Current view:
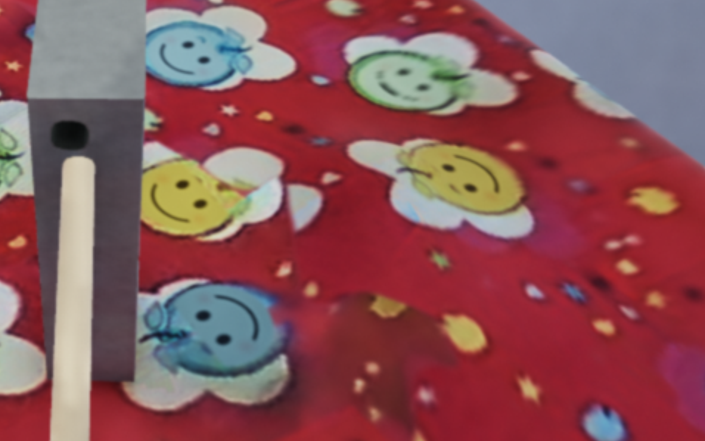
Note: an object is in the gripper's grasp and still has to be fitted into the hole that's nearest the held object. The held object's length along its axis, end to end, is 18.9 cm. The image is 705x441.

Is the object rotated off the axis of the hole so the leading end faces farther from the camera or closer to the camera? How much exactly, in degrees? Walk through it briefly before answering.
If it were straight, the object would be seen about 43° from end-on
It's seen about 42° from end-on
Its rear end leans 43 - 42 = 1° closer to the camera, so its leading end points farther from the camera
Answer: Farther, 1 degree

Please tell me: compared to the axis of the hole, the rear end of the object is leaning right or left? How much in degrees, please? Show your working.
Leading end at [78, 166]
30 mm back along its center line: [73, 322]
If it were straight, that would be at [68, 324]
The difference has a component of 5.1 px right
At about 7.73 px/mm, that's 5.1 / 7.73 = 0.7 mm
Its rear end leans asin(0.7 / 30) = 1° that way, so its leading end points left
Answer: Right, 1 degree

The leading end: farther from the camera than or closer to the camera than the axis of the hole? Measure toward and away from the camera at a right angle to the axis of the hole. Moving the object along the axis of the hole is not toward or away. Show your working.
Leading end at [78, 166], hole at [69, 135]
Gap along the axis ≈ 10.1 mm
Pushed straight in, it lands at [81, 121]
Its miss has a component of 15.1 px closer to the camera
Scale that way ≈ 5.0 px/mm
Offset = 15.1 / 5.0 = 3.0 mm
Answer: Closer
